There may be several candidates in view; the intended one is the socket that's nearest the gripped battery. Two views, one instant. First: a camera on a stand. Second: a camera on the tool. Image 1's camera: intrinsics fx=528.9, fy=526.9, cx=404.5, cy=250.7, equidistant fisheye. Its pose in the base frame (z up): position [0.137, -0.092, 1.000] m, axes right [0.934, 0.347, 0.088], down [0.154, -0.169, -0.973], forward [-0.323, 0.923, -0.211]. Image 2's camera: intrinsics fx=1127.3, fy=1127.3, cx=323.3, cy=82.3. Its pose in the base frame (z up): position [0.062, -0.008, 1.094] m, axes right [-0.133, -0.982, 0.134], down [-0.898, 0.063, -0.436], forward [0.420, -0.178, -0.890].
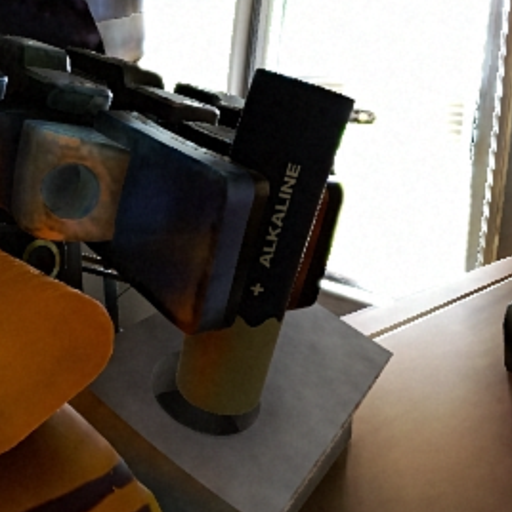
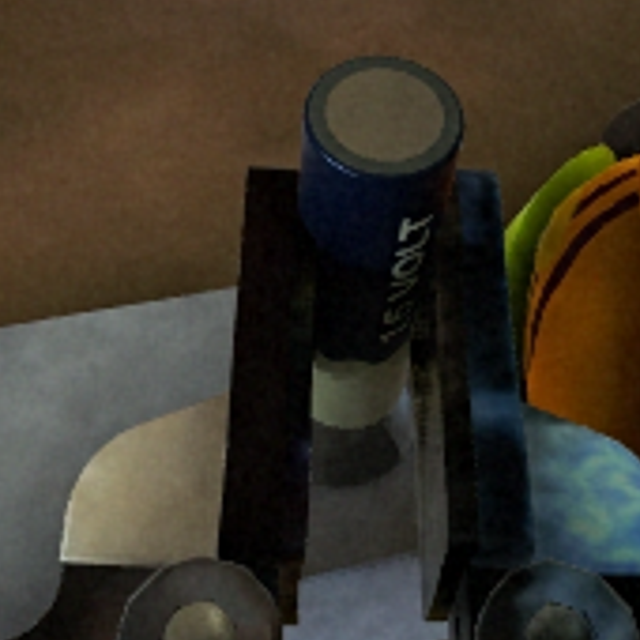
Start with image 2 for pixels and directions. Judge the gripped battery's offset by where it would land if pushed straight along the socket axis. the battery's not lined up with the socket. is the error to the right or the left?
to the right
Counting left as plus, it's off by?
-1 mm
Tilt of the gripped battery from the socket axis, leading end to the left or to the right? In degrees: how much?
0 degrees
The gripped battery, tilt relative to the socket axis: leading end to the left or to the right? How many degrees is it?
0 degrees
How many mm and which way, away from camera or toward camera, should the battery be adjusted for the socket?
3 mm toward the camera.
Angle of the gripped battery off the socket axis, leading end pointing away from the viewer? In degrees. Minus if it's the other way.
11
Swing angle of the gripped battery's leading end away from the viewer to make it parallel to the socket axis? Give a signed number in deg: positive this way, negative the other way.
-11
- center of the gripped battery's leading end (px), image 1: (216, 394)
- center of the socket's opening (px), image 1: (206, 390)
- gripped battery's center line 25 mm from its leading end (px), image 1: (252, 254)
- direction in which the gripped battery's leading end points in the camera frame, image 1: [-0.34, 0.91, 0.25]
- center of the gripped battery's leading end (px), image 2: (345, 378)
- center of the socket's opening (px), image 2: (333, 413)
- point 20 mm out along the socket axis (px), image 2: (349, 303)
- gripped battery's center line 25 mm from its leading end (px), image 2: (361, 268)
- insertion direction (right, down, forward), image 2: [-0.08, 0.78, 0.62]
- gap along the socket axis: 0.3 cm
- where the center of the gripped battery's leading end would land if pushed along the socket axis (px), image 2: (343, 392)
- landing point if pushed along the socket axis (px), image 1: (212, 405)
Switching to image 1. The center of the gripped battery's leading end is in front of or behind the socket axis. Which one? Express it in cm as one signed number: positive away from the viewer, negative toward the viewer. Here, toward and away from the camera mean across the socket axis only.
-0.3
